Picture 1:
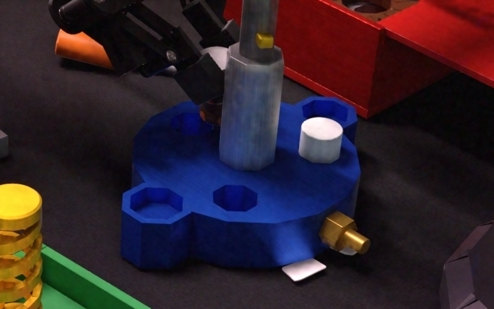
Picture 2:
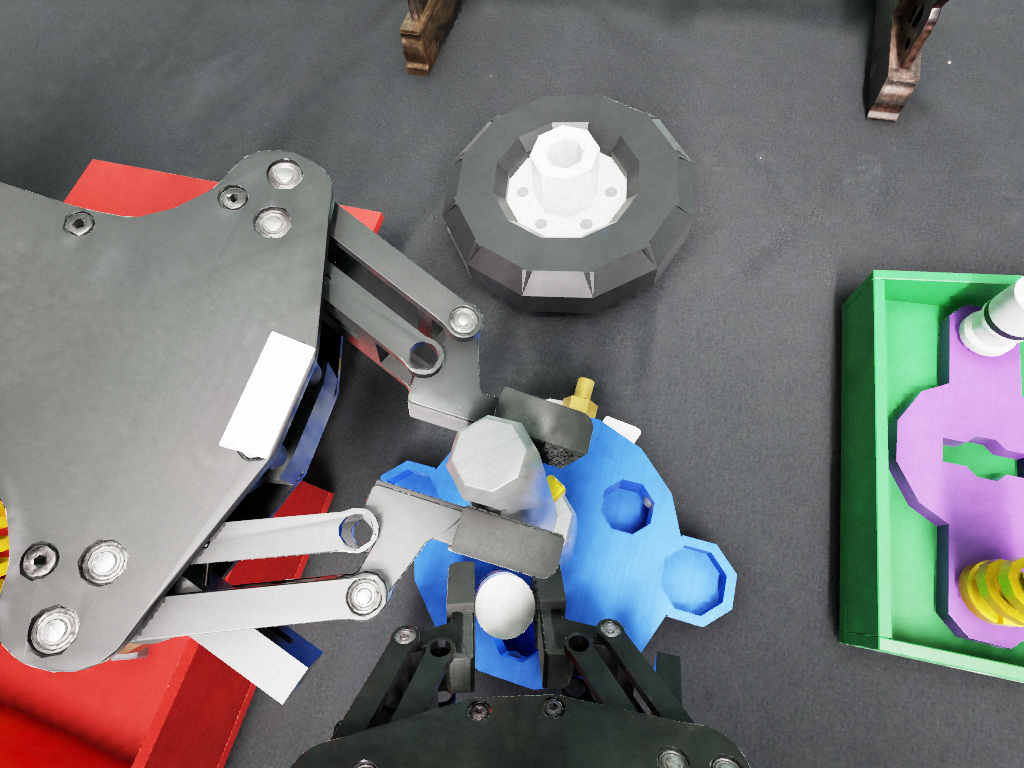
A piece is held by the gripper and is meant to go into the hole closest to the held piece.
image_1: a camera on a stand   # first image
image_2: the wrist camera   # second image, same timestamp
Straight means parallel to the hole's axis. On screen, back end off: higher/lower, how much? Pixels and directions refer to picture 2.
Lower, 4°
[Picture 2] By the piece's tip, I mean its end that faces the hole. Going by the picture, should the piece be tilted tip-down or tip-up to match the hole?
tip-down
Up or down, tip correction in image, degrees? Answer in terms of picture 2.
Down 4°
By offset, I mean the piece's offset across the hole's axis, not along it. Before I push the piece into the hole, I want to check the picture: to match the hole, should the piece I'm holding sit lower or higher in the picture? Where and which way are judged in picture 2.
lower
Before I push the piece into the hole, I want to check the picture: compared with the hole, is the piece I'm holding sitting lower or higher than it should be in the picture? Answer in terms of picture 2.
higher
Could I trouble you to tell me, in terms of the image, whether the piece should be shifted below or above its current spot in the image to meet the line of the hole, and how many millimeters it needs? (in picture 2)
Below, 11 mm
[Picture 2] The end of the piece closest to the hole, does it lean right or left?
It leans left.
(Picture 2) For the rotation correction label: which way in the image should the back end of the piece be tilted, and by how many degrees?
Left, 10°
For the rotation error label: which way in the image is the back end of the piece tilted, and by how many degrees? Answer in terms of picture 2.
Right, 10°
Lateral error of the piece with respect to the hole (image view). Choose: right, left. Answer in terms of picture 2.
Left
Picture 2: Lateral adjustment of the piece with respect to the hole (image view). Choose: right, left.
Right
